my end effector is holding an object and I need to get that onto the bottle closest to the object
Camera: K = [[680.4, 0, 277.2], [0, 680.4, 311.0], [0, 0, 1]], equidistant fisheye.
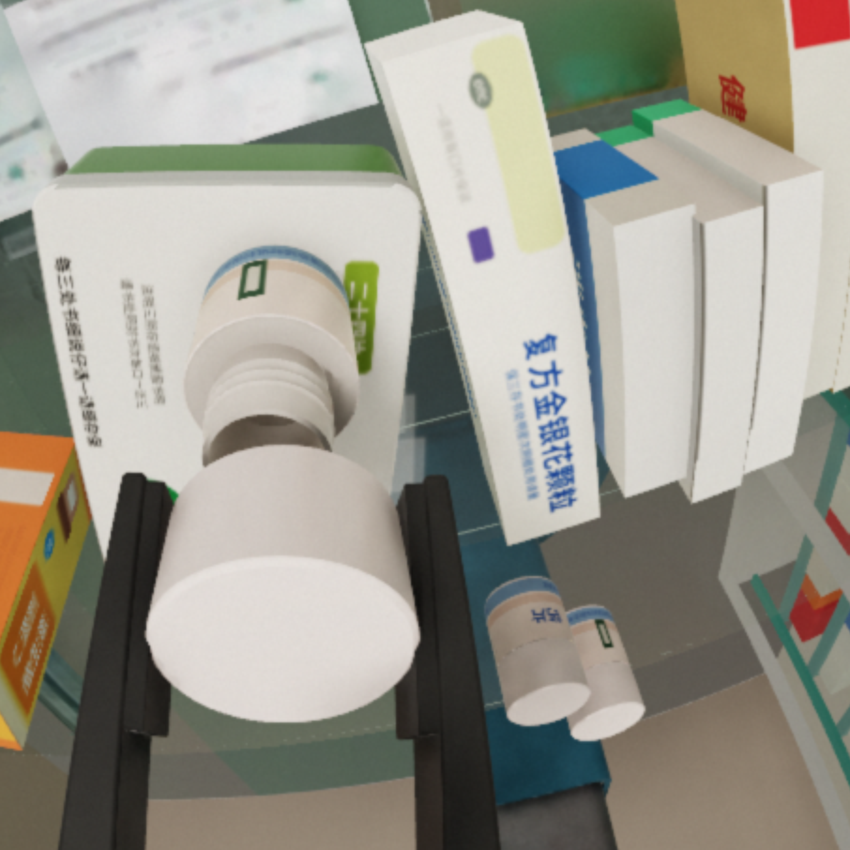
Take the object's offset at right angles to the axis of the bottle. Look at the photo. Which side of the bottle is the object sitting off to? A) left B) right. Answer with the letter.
B
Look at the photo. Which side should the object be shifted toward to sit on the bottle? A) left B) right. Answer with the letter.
A
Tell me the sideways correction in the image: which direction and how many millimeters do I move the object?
Left, 3.8 mm
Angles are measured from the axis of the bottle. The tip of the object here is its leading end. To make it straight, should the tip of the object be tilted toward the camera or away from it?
The tip should be tilted 5° toward the camera.
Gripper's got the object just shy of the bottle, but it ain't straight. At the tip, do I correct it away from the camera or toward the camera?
Toward
